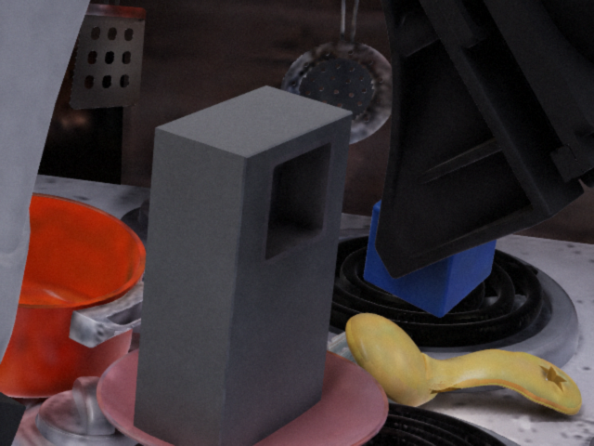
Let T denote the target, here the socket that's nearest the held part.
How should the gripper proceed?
Swing the held part's back end 7.2 degrees up in the image and 3.8 degrees towards the camera, pivoting on its leading end. Turn it 12.0 degrees clockwise, as seen from its back end. Shift the held part 3.3 mm down in the image and 1.6 mm away from the camera. Then push it straight in.

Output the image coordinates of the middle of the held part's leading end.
x=393, y=221

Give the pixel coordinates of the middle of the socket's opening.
x=298, y=200

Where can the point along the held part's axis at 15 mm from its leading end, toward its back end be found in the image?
x=433, y=241

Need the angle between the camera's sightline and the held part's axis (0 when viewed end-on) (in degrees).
67.3

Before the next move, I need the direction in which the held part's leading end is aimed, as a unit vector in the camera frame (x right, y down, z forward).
[-0.81, -0.41, 0.42]

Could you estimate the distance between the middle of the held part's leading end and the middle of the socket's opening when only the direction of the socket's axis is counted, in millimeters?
35.0

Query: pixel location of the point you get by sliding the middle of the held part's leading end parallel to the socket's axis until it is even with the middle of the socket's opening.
x=299, y=190

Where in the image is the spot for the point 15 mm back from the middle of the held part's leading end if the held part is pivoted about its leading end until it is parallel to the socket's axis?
x=434, y=234
